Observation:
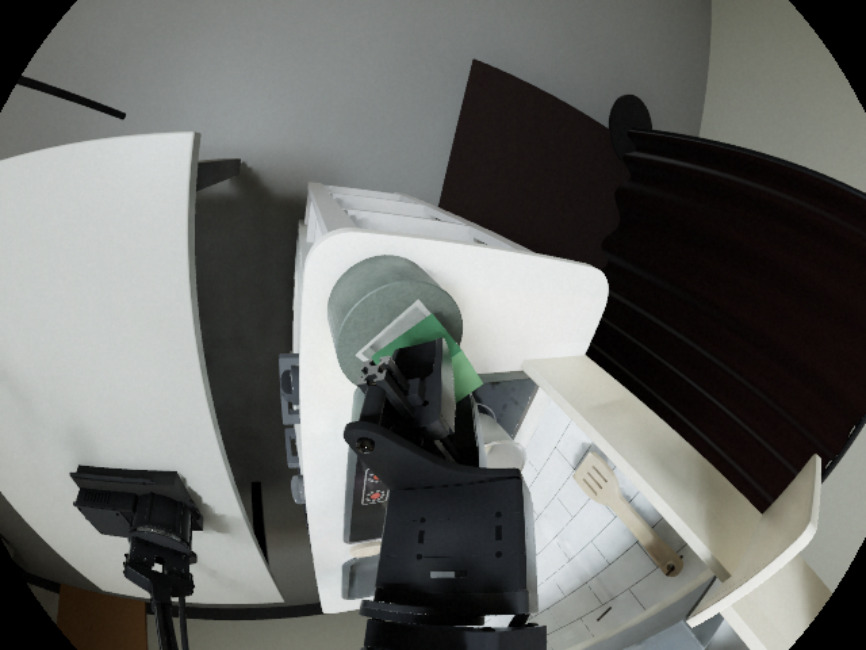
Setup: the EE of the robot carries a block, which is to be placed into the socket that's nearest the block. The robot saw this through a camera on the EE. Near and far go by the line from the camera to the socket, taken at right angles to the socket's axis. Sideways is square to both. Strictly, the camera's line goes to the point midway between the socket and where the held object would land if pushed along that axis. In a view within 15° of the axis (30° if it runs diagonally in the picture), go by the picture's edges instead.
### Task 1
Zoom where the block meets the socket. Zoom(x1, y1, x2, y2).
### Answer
zoom(320, 210, 490, 380)
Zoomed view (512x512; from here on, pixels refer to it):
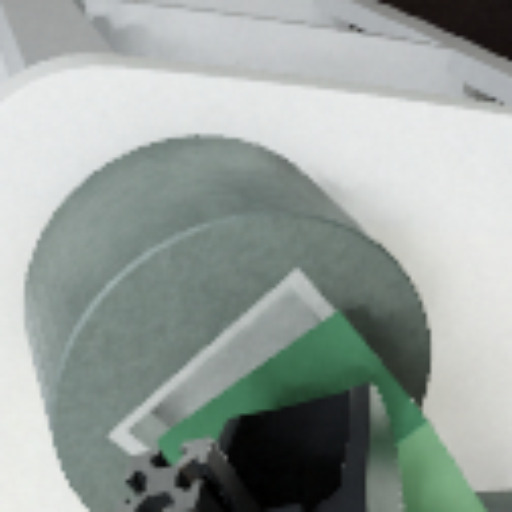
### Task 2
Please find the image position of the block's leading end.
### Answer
[283, 421]
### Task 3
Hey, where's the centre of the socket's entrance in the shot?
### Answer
[251, 401]
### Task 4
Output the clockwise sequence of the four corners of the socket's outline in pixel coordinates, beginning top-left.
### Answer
[126, 431], [291, 285], [370, 373], [217, 505]
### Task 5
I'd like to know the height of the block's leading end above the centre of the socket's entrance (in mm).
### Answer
10 mm
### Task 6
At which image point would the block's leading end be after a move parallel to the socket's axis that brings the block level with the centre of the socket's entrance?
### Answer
[265, 392]
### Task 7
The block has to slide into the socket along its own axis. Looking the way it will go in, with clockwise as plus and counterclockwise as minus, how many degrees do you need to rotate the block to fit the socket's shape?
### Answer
-6°
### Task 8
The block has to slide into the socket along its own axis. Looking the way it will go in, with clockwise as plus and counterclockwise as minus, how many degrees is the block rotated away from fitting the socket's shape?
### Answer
+6°
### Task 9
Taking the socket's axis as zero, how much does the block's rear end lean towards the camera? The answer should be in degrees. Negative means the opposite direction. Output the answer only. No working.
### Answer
1
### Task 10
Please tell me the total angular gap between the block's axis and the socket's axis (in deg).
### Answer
2 deg
